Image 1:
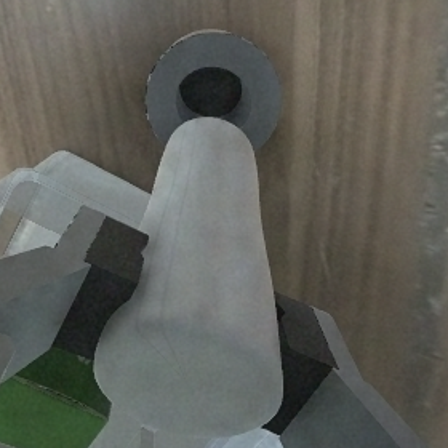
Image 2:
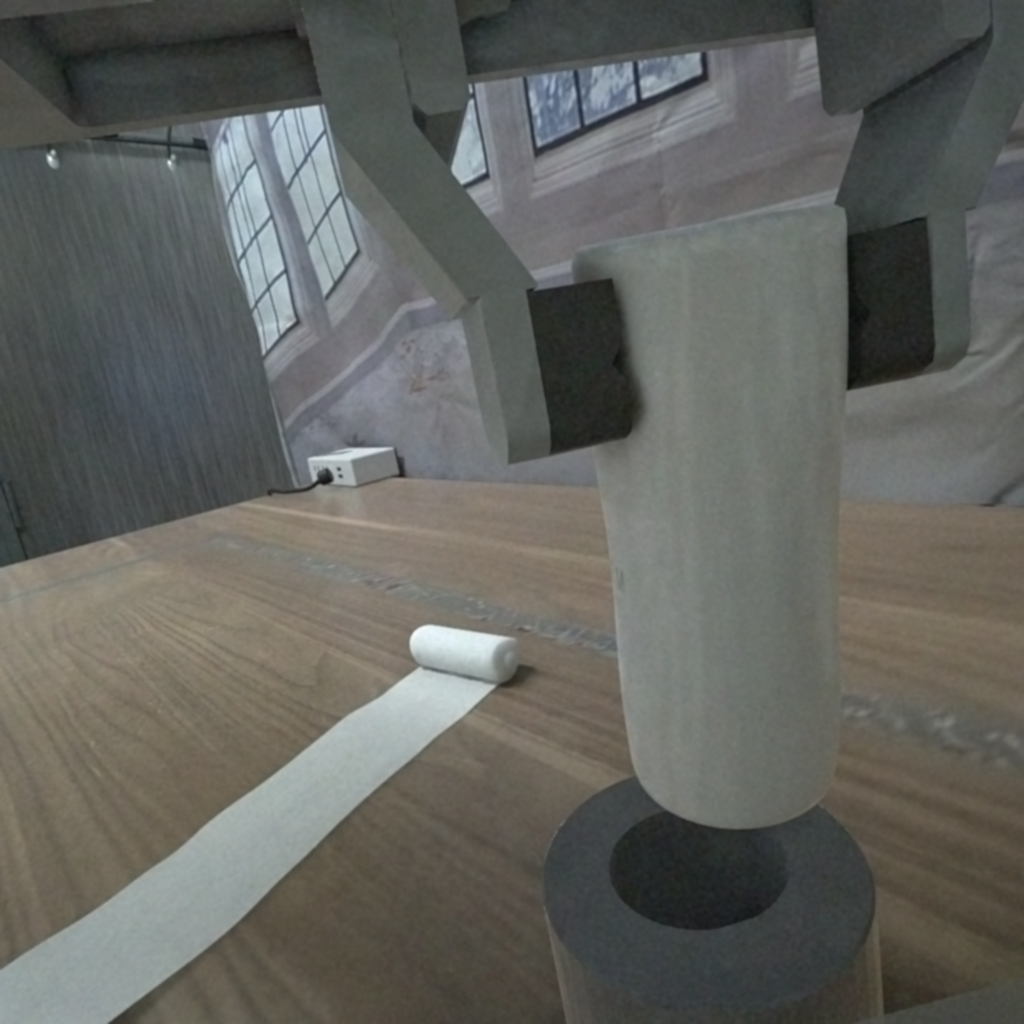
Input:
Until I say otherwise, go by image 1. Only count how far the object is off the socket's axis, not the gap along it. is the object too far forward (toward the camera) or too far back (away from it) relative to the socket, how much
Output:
too far back, 11.8 mm
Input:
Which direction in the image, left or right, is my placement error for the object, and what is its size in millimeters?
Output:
Left, 3.9 mm
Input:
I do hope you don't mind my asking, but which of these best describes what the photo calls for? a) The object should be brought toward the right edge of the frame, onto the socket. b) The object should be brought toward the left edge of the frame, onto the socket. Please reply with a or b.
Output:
a
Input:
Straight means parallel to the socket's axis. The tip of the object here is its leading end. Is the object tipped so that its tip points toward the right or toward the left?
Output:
Its tip points toward the right.
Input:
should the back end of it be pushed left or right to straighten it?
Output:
right
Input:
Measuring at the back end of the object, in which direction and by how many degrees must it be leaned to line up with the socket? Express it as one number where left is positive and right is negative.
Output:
-6°
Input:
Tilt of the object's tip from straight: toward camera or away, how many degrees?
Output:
Toward, 6°
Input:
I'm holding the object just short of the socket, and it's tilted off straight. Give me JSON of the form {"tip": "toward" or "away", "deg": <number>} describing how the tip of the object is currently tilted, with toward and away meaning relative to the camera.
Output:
{"tip": "toward", "deg": 6}
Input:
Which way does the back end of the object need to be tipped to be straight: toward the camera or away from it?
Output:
The back end needs to be tipped toward the camera.
